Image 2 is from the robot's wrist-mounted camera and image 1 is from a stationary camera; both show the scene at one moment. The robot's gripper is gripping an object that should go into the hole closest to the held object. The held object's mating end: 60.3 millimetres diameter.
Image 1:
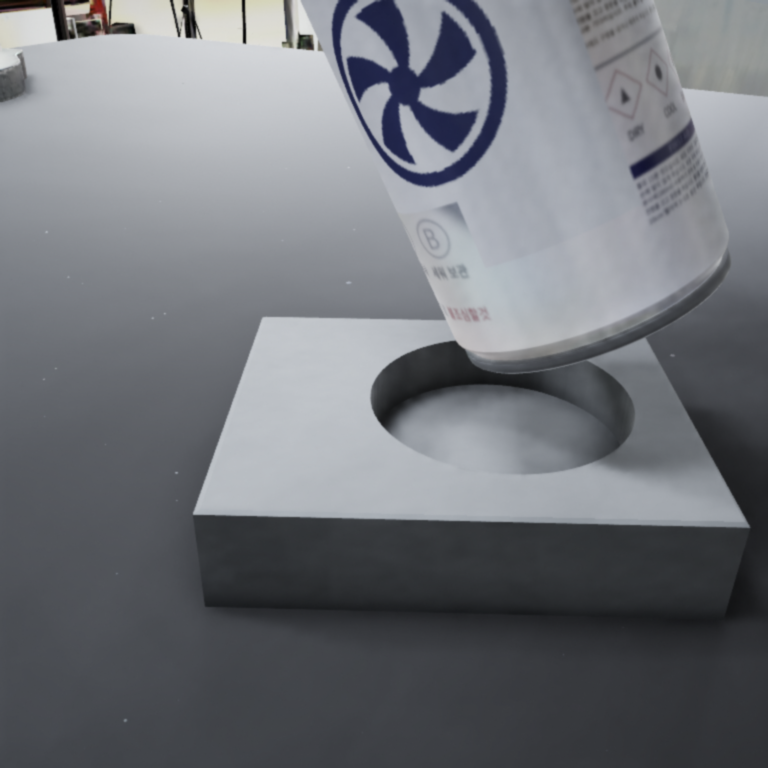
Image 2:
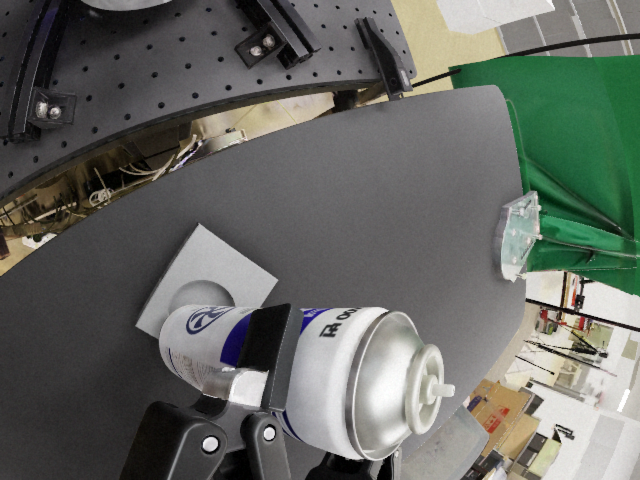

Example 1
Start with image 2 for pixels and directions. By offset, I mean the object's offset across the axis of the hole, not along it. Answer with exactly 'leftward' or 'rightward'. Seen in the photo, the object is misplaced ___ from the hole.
leftward

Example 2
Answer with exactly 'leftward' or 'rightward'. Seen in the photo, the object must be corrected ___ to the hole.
rightward

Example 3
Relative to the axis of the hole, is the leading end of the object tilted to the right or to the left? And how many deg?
23 degrees left

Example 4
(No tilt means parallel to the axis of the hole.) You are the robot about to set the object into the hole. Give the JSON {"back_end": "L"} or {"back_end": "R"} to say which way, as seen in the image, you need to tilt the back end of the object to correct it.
{"back_end": "L"}

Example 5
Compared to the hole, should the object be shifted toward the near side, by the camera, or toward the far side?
Toward the near side, 12.1 mm.

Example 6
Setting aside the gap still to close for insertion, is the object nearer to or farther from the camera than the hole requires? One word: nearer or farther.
farther

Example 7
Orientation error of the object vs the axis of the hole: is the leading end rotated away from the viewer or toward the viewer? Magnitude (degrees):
15 degrees away

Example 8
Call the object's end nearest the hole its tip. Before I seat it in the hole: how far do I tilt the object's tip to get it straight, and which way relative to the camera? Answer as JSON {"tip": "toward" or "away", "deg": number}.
{"tip": "toward", "deg": 15}

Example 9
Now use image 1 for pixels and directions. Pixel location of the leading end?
(592, 305)

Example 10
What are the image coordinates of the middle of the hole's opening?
(500, 397)

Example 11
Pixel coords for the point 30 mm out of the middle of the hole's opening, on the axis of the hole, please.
(511, 278)

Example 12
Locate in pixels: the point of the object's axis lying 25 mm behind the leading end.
(551, 200)

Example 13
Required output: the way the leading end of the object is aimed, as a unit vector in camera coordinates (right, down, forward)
[0.42, 0.85, 0.31]

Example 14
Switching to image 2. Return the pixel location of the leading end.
(192, 341)

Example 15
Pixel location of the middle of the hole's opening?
(202, 314)

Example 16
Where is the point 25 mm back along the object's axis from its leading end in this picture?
(206, 346)

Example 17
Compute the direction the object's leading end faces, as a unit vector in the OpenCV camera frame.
[-0.76, 0.16, 0.62]

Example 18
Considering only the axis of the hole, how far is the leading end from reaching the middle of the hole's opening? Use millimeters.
24.8 mm

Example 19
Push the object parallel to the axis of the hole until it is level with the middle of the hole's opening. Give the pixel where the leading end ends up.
(190, 329)

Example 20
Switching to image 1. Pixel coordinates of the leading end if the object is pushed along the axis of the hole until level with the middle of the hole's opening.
(578, 403)

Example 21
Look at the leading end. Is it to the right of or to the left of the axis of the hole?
right
